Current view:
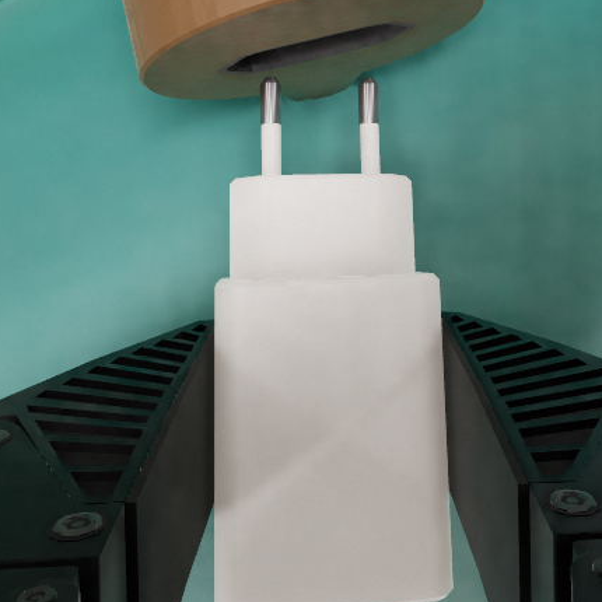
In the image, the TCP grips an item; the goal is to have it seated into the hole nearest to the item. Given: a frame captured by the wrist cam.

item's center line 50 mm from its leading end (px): (325, 349)
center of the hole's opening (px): (317, 48)
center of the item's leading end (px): (319, 78)
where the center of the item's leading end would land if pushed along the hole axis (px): (313, 53)
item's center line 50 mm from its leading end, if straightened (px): (385, 340)

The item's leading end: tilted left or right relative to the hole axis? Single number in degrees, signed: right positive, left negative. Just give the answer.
12

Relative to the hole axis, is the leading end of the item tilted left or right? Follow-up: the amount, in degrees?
right, 12°
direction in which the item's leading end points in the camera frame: [-0.03, -0.99, 0.17]

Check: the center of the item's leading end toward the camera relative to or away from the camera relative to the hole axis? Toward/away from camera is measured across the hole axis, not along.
away

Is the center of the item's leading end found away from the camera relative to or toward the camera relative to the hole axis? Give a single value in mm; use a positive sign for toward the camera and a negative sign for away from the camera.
-2.9
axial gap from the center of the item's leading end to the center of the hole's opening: 4.9 mm
